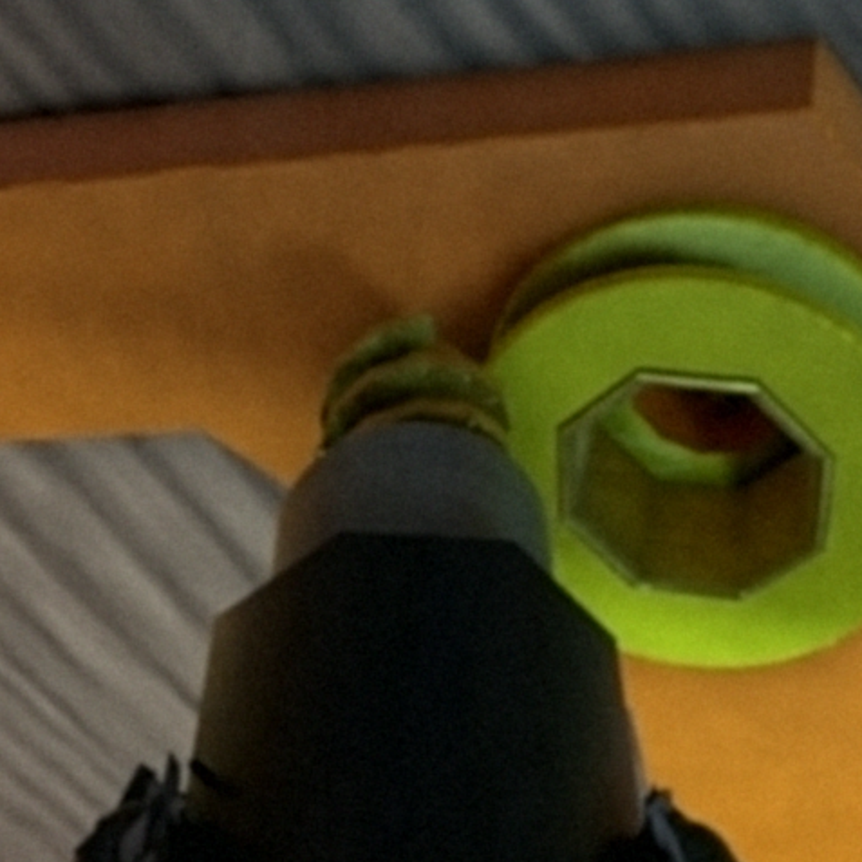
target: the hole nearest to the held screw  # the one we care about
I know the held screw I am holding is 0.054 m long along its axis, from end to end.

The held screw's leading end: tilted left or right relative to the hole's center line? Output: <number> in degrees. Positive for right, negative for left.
-13

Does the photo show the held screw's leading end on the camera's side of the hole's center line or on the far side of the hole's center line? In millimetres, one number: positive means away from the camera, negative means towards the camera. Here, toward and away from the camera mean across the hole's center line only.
-6

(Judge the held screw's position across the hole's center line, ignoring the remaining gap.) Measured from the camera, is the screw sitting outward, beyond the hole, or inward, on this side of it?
Inward

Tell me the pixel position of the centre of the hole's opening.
(691, 491)

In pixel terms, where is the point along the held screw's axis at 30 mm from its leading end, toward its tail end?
(411, 718)

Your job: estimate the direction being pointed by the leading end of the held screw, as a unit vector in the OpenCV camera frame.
[-0.05, -0.47, 0.88]

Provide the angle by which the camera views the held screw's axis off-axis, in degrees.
34°

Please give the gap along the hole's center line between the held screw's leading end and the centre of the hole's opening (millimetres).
5 mm

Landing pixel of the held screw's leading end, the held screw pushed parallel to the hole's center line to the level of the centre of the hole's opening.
(434, 342)

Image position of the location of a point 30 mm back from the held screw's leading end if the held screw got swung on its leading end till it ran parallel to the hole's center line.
(272, 710)
